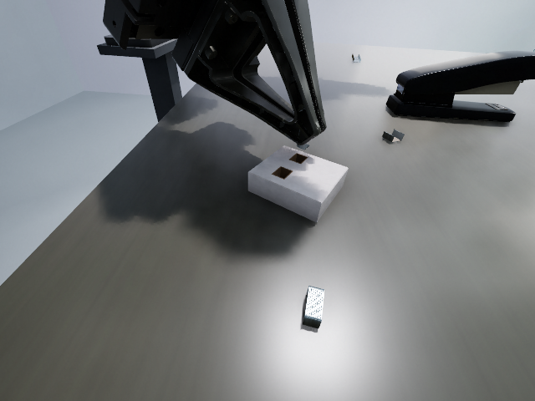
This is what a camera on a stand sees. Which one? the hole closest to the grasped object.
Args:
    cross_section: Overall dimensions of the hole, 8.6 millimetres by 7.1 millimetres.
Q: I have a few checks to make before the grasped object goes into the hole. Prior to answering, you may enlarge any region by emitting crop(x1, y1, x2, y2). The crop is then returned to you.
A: crop(260, 110, 360, 210)
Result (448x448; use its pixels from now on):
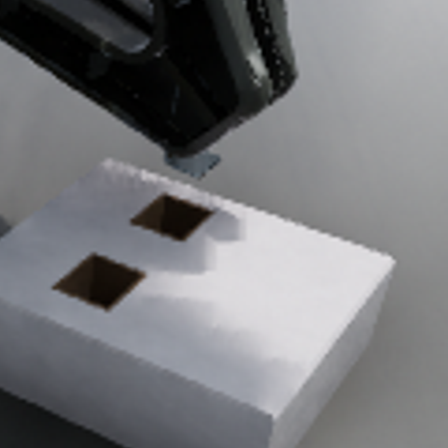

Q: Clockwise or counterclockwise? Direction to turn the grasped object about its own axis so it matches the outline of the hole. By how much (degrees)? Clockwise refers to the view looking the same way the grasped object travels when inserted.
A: Can't tell exactly from this view: probably between 25° clockwise and 6° counterclockwise. I'd look again from closer, or from another side.

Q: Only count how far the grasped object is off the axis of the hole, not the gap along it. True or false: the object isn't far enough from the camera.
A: False

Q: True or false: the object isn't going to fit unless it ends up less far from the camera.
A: True

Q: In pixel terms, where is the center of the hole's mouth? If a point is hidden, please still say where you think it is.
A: [172, 216]

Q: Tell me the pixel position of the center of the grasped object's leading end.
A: [191, 162]

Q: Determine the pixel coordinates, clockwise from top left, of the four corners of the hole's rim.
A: [133, 221], [164, 195], [211, 211], [181, 239]

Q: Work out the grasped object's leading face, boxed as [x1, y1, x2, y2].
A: [161, 146, 221, 179]

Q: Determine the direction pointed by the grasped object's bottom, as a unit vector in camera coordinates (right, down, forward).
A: [-0.15, 0.77, 0.63]

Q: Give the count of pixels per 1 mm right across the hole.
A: 7.6

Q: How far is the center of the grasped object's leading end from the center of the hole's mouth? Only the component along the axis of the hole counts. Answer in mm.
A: 6 mm

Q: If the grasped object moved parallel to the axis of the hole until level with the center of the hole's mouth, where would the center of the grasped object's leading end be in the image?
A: [184, 206]

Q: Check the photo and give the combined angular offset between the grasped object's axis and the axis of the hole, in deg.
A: 6°
